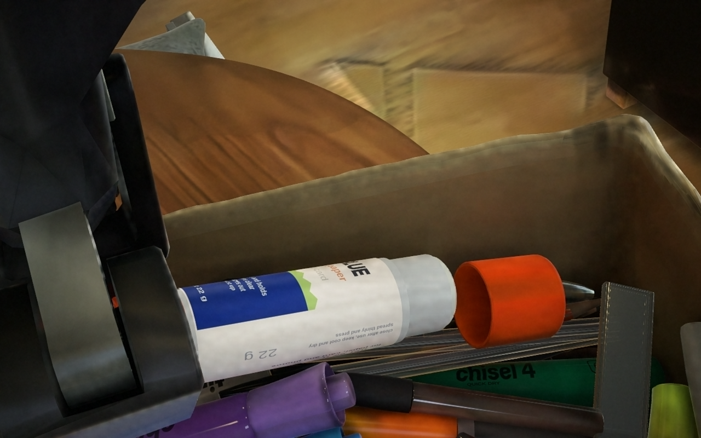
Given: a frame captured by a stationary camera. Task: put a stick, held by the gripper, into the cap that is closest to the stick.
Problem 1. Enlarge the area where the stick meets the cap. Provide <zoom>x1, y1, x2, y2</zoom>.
<zoom>200, 38, 600, 438</zoom>
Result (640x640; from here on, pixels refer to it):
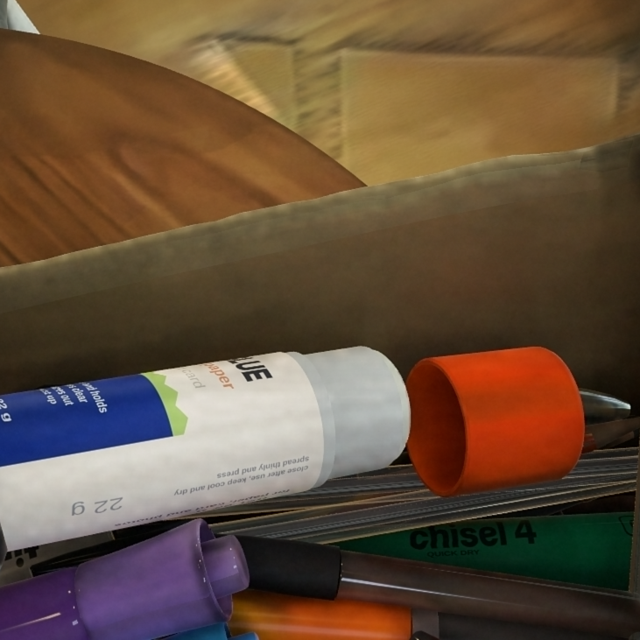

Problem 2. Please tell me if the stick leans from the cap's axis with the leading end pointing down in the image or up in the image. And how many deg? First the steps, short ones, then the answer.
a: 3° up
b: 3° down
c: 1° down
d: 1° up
Leading end at (381, 405)
50 mm back along its center line: (140, 444)
If it were straight, that would be at (130, 433)
The difference has a component of 12.6 px down in the image
At about 5.65 px/mm, that's 12.6 / 5.65 = 2.2 mm
Its rear end leans asin(2.2 / 50) = 3° that way, so its leading end points up in the image
So: a

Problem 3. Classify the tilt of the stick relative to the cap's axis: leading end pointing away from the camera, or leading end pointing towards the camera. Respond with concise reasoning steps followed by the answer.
Leading end at (381, 405)
50 mm back along its center line: (140, 444)
If it were straight, that would be at (130, 433)
The difference has a component of 7.4 px towards the camera
At about 1.41 px/mm, that's 7.4 / 1.41 = 5.2 mm
Its rear end leans asin(5.2 / 50) = 6° that way, so its leading end points away from the camera
So: away

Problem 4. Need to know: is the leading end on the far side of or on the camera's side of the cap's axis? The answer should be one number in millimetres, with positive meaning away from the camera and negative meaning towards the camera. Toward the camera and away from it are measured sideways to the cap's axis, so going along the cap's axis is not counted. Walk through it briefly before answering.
Leading end at (381, 405), cap at (433, 427)
Gap along the axis ≈ 9.6 mm
Pushed straight in, it lands at (426, 400)
Its miss has a component of 3.4 px away from the camera
Scale that way ≈ 2.35 px/mm
Offset = 3.4 / 2.35 = 1.4 mm
So: 1.4

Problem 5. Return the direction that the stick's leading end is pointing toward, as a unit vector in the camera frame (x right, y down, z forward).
[0.90, -0.10, 0.43]

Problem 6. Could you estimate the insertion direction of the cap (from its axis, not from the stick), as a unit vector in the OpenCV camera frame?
[0.94, -0.07, 0.33]

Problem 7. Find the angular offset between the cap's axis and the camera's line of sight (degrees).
63°
